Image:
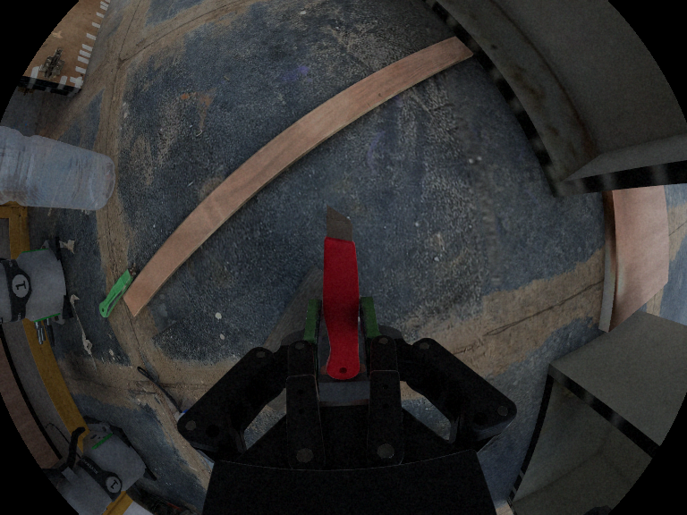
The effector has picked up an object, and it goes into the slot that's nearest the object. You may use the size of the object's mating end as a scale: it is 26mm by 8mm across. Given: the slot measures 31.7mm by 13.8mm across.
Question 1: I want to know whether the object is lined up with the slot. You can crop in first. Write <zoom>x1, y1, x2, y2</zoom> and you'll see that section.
<zoom>240, 240, 400, 400</zoom>
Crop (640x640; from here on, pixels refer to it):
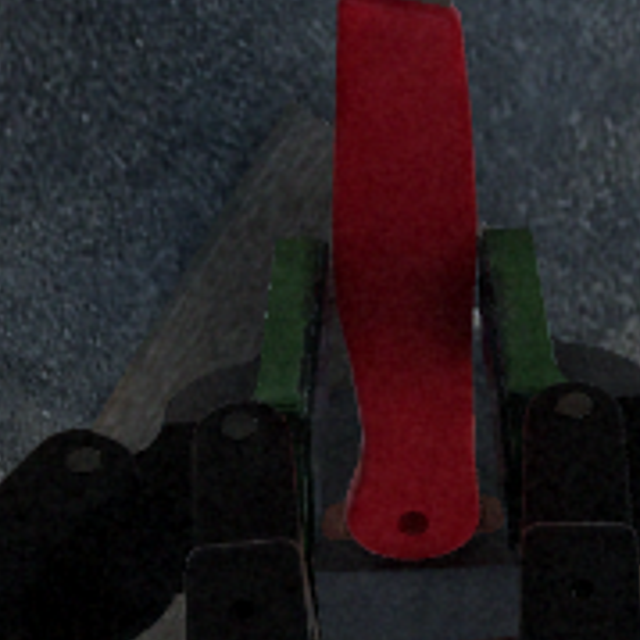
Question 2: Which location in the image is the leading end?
(413, 548)
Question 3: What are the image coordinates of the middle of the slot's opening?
(412, 517)
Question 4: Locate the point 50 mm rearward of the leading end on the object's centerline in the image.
(406, 379)
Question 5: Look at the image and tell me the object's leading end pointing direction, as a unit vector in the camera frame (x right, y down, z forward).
[0.02, 0.88, 0.47]
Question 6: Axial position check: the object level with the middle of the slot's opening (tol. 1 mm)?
yes
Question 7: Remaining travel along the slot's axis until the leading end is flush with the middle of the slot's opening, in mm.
0.9 mm
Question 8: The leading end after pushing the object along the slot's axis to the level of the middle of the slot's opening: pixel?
(413, 551)
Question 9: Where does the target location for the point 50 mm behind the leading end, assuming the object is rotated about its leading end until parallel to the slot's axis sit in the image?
(397, 320)
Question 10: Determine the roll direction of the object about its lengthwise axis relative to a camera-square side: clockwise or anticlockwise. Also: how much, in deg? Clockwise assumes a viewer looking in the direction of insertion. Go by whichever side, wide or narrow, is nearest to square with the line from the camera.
0 deg
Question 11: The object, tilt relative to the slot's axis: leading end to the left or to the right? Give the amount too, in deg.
left, 1 deg
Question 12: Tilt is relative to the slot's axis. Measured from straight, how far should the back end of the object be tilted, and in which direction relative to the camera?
23°, away from the camera
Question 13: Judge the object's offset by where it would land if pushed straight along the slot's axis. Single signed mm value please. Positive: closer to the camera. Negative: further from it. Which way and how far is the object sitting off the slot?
14.5
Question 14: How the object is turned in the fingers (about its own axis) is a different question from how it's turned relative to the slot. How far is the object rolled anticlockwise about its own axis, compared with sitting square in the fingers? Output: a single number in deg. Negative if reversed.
0
